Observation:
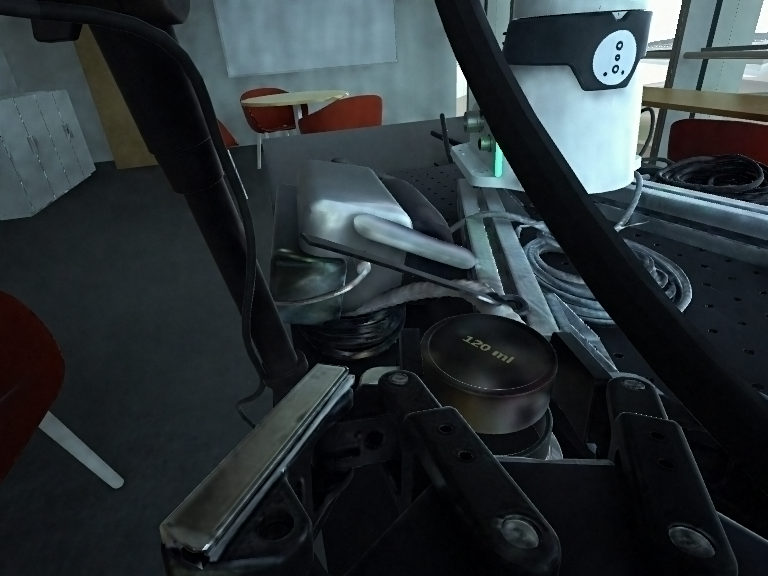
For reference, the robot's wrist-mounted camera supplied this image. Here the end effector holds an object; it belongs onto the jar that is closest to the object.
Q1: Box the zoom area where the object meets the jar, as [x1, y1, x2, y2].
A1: [370, 280, 660, 570]
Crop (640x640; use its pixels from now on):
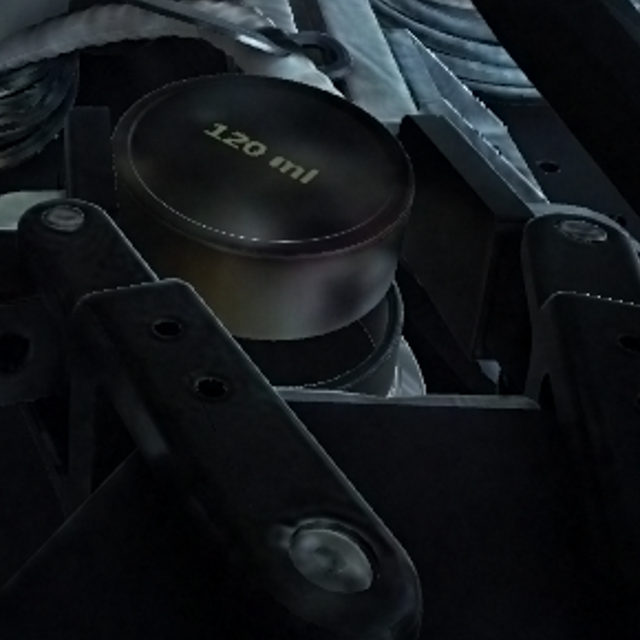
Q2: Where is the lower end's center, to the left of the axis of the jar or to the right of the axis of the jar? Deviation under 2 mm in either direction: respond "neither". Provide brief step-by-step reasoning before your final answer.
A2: Lower end at (248, 231), jar at (268, 289)
Gap along the axis ≈ 15.0 mm
Pushed straight on, it lands at (245, 297)
Its miss has a component of 22.5 px to the left
Scale that way ≈ 5.85 px/mm
Offset = 22.5 / 5.85 = 3.8 mm
Answer: Left
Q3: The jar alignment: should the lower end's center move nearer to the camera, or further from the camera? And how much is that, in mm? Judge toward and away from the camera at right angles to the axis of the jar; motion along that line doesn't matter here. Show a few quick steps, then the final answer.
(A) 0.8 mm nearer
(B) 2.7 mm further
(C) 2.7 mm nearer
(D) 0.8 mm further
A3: Lower end at (248, 231), jar at (268, 289)
Gap along the axis ≈ 15.0 mm
Pushed straight on, it lands at (245, 297)
Its miss has a component of 11.1 px nearer to the camera
Scale that way ≈ 4.04 px/mm
Offset = 11.1 / 4.04 = 2.7 mm
Answer: B
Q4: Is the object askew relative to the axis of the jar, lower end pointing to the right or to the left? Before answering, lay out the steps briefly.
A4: Lower end at (248, 231)
10 mm back along its center line: (255, 183)
If it were straight, that would be at (250, 184)
The difference has a component of 5.0 px to the right
At about 6.28 px/mm, that's 5.0 / 6.28 = 0.8 mm
Its upper end leans asin(0.8 / 10) = 5° that way, so its lower end points to the left
Answer: Left
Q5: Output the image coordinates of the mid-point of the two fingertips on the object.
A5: (248, 156)
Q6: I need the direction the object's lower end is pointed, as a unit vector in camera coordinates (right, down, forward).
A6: [-0.01, 0.88, 0.47]
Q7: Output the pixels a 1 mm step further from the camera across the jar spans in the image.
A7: 4.0
